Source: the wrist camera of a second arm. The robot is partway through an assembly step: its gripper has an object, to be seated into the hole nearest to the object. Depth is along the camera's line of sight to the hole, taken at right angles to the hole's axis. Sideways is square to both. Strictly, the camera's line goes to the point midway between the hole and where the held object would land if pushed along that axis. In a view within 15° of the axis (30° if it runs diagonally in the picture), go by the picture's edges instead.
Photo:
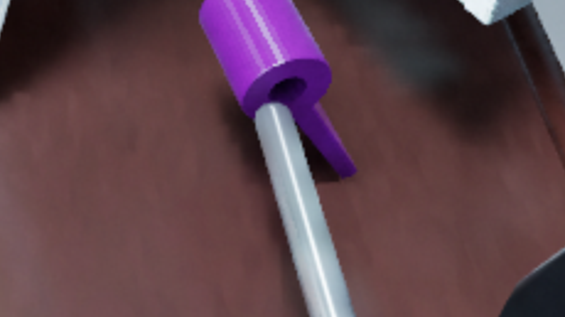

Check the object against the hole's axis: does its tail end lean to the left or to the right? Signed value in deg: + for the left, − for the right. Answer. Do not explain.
8
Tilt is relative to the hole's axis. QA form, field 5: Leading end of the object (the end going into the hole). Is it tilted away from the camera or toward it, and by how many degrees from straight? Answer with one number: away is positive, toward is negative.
11°
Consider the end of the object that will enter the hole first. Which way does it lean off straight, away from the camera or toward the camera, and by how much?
Away from the camera, 11°
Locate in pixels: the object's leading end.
(271, 111)
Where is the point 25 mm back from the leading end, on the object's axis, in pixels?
(291, 179)
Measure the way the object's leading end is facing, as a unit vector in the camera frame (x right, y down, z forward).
[-0.05, -0.60, 0.80]
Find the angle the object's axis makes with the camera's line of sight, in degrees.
46
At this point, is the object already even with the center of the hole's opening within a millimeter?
no
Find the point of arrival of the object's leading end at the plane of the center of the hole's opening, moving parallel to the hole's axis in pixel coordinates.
(264, 98)
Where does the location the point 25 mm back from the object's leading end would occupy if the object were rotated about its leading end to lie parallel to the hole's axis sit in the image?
(308, 184)
